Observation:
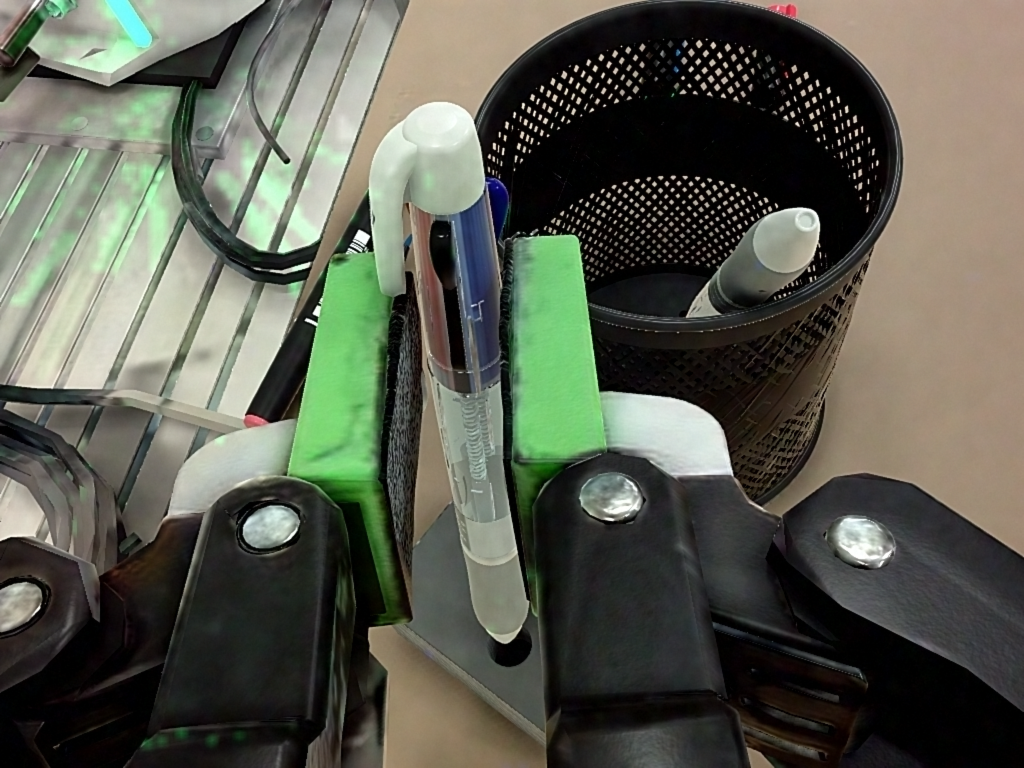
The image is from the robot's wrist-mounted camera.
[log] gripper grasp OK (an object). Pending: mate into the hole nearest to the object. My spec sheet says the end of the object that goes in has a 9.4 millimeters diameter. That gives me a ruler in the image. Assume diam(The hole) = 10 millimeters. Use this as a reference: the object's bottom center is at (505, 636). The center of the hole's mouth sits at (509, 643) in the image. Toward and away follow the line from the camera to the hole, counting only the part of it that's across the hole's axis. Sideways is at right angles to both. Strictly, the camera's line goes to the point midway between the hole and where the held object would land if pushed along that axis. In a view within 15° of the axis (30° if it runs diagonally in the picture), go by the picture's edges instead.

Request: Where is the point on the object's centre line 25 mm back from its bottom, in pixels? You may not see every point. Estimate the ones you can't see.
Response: (499, 593)
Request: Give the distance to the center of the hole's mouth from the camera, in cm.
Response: 22.5 cm
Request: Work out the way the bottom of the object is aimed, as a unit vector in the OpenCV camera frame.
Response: [0.04, 0.54, 0.84]
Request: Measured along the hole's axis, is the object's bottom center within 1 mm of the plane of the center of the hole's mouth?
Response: No
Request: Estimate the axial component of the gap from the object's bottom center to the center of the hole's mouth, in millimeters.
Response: 6.5
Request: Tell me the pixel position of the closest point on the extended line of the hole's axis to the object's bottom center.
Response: (505, 635)
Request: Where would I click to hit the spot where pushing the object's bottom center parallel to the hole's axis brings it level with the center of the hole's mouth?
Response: (508, 644)
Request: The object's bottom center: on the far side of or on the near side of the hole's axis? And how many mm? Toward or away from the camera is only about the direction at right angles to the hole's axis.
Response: 0.1 mm to the near side
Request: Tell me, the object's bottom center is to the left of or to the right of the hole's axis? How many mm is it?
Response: 0.1 mm left
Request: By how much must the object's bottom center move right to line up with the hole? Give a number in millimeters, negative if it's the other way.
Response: 0.1
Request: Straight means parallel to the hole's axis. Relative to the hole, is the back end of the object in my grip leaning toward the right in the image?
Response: Yes
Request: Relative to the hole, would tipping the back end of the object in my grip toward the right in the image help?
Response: No
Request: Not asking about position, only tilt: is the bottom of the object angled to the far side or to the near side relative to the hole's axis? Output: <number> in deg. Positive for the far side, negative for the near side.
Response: -1
